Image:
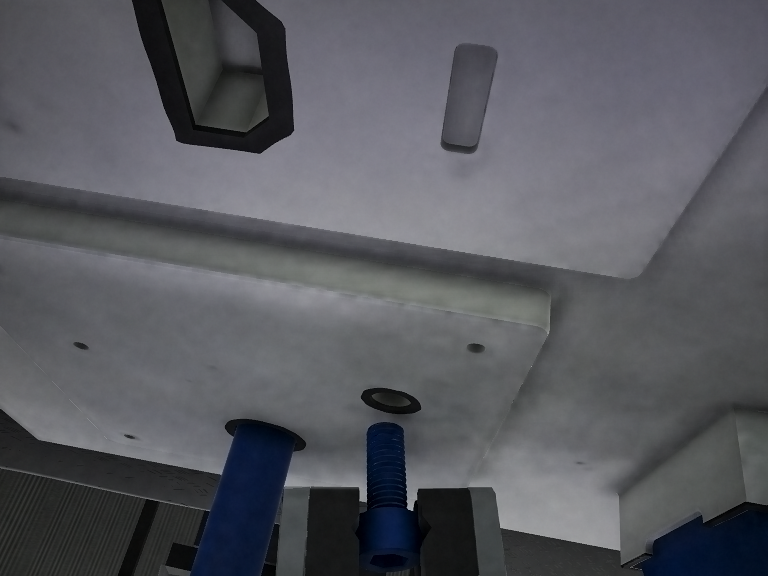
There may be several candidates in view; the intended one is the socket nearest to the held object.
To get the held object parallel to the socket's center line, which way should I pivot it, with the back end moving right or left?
Left
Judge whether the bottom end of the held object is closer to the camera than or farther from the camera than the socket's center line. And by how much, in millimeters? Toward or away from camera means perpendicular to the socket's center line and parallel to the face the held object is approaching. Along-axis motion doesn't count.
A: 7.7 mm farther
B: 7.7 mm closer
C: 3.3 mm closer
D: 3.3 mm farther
A
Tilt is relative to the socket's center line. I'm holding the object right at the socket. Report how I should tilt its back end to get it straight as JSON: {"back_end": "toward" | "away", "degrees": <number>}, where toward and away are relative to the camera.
{"back_end": "away", "degrees": 10}
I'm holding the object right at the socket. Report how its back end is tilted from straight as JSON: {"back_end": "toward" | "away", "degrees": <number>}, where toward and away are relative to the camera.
{"back_end": "toward", "degrees": 10}
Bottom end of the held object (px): (385, 430)
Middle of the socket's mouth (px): (390, 401)
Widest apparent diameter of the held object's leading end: 38 px
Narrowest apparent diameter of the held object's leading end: 19 px
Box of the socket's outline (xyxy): [370, 392, 411, 410]
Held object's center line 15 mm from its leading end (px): (387, 495)
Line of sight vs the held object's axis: 60°
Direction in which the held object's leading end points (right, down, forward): [-0.02, -0.73, 0.68]
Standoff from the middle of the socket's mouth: 3.6 mm
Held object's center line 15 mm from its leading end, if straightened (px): (372, 499)
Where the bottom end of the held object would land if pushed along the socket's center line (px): (388, 415)
